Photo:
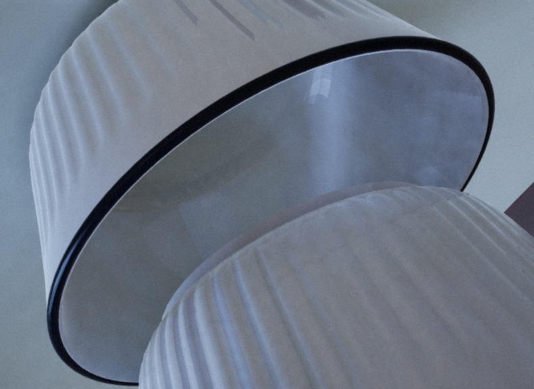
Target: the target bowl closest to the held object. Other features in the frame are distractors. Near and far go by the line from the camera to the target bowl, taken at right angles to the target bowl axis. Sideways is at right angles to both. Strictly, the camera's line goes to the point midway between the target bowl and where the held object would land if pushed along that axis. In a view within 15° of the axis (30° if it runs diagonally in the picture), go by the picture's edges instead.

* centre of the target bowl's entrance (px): (286, 241)
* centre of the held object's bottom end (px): (302, 278)
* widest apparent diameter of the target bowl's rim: 487 px
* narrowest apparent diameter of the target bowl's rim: 223 px
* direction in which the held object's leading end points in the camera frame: [-0.37, -0.77, 0.52]
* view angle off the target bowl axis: 64°
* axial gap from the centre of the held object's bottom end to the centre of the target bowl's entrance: 5.2 mm
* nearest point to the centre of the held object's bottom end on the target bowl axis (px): (297, 259)
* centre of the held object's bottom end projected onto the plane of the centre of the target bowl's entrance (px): (291, 261)
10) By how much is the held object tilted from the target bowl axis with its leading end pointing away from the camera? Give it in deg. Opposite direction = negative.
-1
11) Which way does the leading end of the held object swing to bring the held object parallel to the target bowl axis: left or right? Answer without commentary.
left
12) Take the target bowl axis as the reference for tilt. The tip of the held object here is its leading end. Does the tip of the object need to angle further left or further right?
Further left
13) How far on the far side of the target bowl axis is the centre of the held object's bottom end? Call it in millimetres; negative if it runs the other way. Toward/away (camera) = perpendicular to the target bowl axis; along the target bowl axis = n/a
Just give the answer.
10.4
